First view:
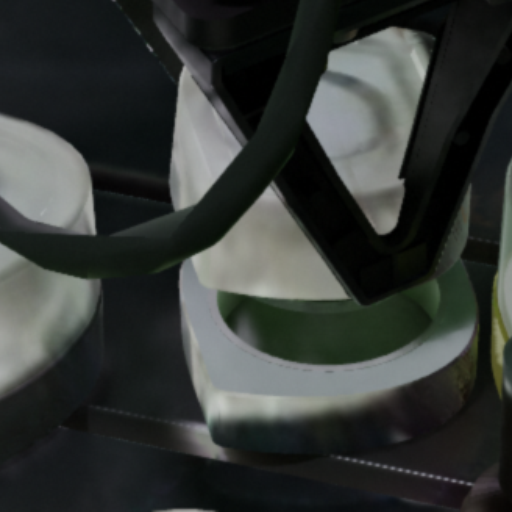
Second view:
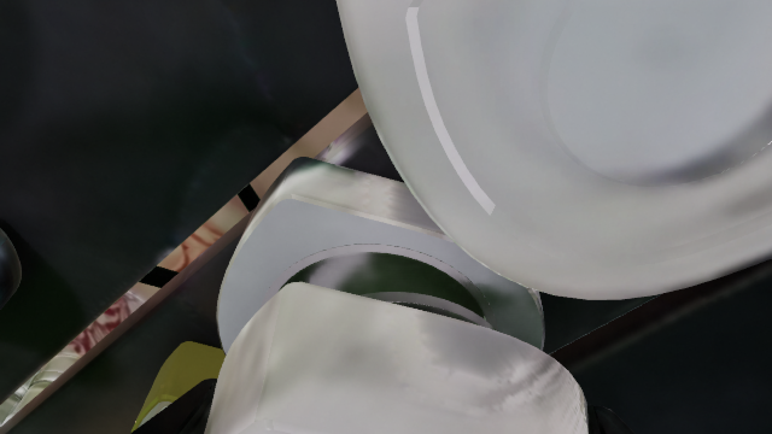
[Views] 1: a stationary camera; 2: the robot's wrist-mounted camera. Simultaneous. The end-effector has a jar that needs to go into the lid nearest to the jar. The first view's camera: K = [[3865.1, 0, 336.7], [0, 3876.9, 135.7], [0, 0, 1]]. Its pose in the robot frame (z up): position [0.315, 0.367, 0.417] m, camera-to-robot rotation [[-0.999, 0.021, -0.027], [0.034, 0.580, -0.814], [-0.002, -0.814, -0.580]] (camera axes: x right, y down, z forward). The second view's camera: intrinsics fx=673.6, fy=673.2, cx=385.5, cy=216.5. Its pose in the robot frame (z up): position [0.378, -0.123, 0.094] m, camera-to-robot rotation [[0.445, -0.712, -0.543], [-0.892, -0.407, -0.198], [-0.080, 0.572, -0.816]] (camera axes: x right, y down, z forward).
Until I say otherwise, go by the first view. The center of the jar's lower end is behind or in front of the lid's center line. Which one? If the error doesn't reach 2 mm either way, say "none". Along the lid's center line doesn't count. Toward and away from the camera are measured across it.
behind

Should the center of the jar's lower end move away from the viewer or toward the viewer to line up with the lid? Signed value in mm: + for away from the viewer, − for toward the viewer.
-3.8

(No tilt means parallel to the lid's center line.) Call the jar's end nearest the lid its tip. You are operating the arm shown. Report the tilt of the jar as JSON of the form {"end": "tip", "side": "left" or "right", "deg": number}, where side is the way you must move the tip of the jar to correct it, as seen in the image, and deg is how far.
{"end": "tip", "side": "right", "deg": 4}

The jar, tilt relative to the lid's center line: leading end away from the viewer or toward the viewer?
toward

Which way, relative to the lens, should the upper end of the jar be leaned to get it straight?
Toward the lens
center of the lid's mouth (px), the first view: [328, 294]
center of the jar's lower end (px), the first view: [314, 251]
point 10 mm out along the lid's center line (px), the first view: [328, 247]
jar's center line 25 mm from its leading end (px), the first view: [323, 128]
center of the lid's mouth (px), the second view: [377, 340]
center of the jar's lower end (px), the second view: [401, 368]
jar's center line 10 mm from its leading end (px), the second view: [397, 421]
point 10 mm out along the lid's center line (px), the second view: [371, 386]
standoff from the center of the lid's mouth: 6.1 mm
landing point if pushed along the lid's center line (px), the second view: [403, 341]
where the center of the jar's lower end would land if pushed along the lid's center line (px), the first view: [314, 280]

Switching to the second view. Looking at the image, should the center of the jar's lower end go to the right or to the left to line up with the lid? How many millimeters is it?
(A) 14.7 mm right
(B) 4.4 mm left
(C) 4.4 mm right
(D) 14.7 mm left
B

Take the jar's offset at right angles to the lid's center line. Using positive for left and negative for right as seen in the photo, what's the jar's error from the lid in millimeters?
-4.4 mm

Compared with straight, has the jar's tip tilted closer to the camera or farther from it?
Closer to the camera.

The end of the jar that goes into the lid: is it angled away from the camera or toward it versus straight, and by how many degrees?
Toward the camera, 4°
